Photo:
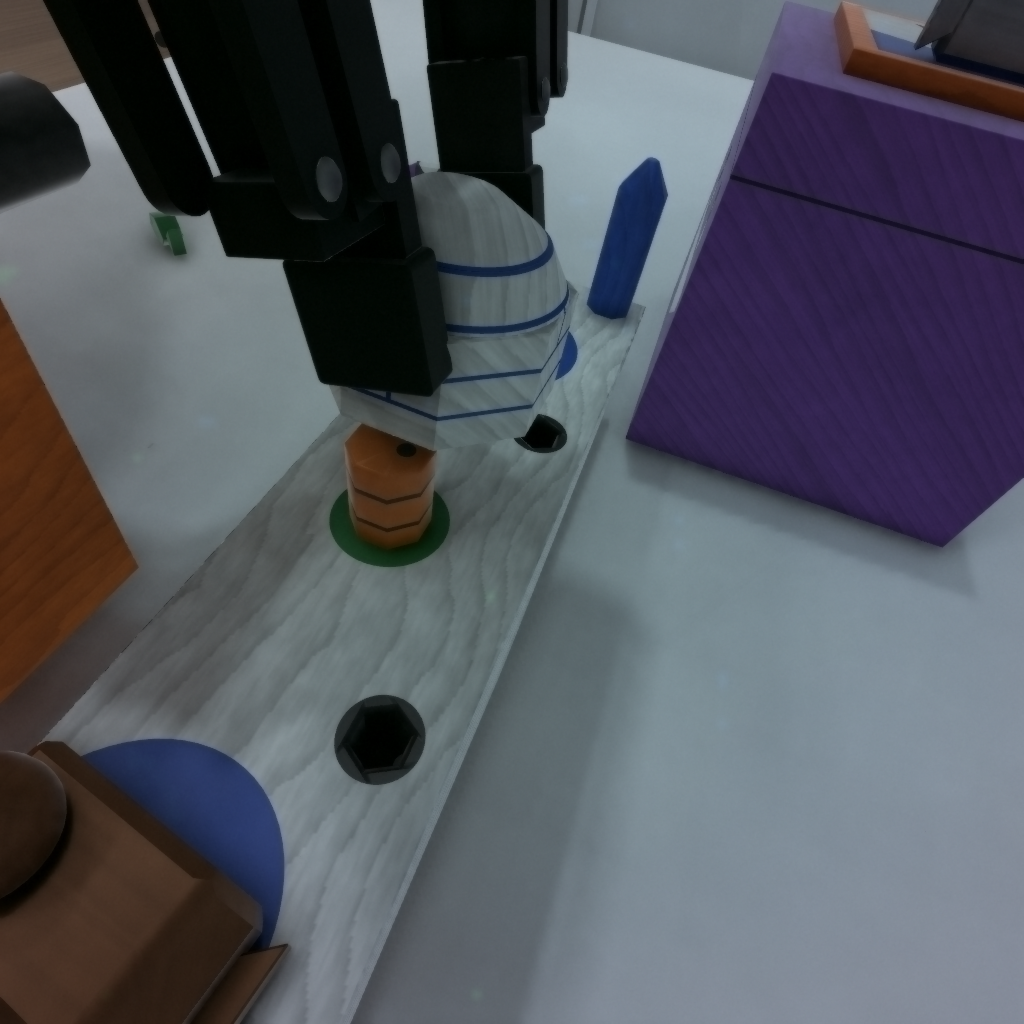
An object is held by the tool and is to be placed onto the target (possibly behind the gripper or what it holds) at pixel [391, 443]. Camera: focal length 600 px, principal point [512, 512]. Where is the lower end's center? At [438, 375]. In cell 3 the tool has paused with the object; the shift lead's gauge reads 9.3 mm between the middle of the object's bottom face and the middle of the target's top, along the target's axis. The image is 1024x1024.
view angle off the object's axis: 56 degrees
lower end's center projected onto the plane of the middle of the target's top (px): [435, 415]
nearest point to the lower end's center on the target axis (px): [391, 402]

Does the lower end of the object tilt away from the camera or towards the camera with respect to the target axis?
towards

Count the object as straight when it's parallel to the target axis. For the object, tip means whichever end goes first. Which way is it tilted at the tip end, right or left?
left

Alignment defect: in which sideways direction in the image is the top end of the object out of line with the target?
Right

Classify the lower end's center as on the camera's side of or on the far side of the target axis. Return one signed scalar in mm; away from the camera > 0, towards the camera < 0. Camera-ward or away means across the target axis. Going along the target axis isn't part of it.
8.2

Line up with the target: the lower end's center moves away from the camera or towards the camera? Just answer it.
towards
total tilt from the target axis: 4 degrees
